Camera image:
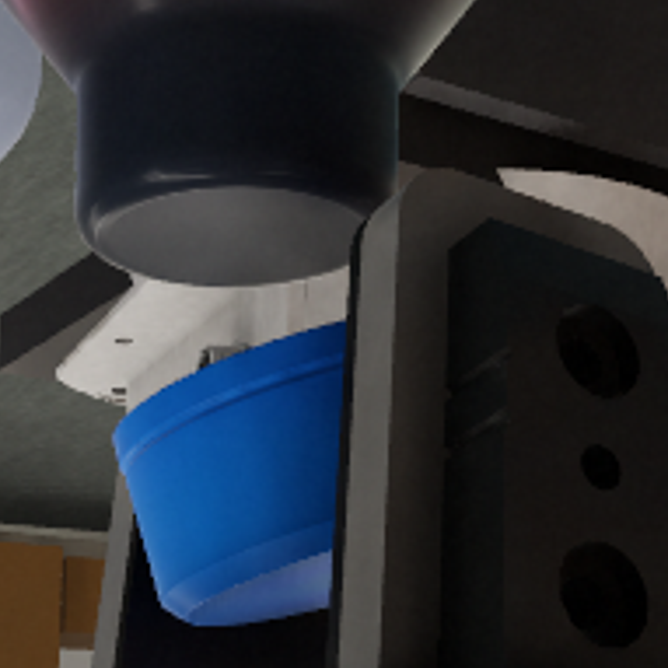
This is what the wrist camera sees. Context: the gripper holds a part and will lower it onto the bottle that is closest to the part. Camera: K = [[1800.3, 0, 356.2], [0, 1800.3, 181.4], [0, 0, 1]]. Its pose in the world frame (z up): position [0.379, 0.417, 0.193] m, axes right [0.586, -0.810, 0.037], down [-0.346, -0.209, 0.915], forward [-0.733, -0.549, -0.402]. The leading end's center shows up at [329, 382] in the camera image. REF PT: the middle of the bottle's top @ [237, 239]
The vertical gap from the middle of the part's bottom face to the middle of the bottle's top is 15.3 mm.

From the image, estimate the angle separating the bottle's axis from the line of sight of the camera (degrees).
68.0

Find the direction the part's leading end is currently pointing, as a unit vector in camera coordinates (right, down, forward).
[-0.27, -0.90, 0.34]

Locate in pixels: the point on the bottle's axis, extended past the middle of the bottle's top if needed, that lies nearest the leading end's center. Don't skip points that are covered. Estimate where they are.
[239, 412]

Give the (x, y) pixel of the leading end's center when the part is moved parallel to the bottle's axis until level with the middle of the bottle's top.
[323, 201]

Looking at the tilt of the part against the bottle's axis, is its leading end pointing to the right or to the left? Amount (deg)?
13.5° left

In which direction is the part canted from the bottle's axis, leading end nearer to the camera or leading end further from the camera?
nearer

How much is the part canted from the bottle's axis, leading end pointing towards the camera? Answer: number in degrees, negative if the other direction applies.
2.9

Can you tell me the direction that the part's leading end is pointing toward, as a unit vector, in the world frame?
[-0.09, 0.22, -0.97]

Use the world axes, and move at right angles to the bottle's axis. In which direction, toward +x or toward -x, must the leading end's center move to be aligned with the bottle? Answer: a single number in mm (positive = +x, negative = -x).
-10.4

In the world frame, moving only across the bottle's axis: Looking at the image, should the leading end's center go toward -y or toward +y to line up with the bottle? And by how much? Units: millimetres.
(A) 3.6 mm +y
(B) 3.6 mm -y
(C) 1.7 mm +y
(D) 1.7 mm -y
C

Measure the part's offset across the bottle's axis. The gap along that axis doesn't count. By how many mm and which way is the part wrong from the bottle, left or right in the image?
7.3 mm right

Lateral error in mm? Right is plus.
7.3 mm

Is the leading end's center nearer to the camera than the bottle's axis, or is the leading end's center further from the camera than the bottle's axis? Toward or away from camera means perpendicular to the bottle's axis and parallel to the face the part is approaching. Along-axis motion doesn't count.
nearer

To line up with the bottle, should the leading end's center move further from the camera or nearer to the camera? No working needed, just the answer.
further

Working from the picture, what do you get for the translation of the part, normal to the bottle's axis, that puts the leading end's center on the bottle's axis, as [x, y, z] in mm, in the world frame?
[-10.4, 1.7, 0.0]

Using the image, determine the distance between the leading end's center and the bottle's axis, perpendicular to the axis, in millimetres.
10.5

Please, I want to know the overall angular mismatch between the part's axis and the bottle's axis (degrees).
13.8
